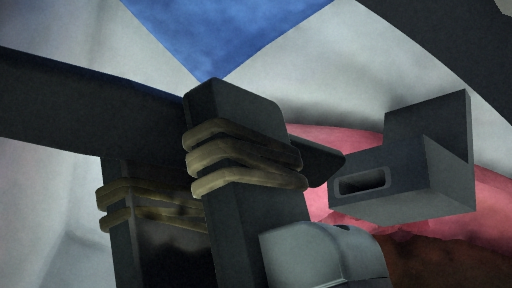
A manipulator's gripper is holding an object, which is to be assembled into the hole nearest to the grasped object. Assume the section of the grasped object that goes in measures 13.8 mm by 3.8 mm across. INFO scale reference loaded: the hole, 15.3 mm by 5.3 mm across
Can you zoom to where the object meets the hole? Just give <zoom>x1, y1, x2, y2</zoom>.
<zoom>280, 100, 420, 240</zoom>
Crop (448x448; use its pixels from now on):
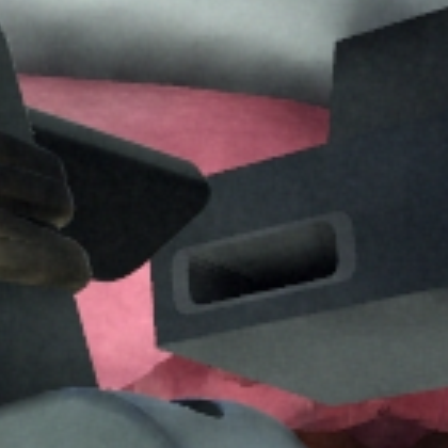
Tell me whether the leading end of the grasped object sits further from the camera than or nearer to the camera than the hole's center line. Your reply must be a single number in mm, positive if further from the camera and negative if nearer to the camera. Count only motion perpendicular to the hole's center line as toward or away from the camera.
0.5
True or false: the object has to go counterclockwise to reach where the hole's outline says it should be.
False.
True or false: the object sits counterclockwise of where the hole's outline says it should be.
True.
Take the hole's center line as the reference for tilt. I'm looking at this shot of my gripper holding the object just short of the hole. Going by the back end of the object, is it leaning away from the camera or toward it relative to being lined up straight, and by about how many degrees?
Toward the camera, 5°
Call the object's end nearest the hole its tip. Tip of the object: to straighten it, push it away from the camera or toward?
Toward
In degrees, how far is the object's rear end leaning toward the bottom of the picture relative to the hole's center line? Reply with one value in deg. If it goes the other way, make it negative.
5
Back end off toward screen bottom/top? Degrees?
Toward screen bottom, 5°
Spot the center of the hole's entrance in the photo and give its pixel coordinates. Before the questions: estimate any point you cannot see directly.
(260, 264)
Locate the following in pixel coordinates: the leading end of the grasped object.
(165, 225)
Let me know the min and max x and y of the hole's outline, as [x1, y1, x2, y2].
[186, 218, 340, 307]
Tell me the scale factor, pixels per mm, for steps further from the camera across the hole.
9.5
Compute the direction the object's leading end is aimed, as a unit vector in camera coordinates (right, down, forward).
[0.61, 0.16, 0.77]
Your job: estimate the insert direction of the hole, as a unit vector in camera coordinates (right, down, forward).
[0.64, 0.26, 0.72]
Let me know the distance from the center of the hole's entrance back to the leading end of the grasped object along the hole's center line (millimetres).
15.4 mm
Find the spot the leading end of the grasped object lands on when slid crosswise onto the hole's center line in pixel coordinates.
(170, 225)
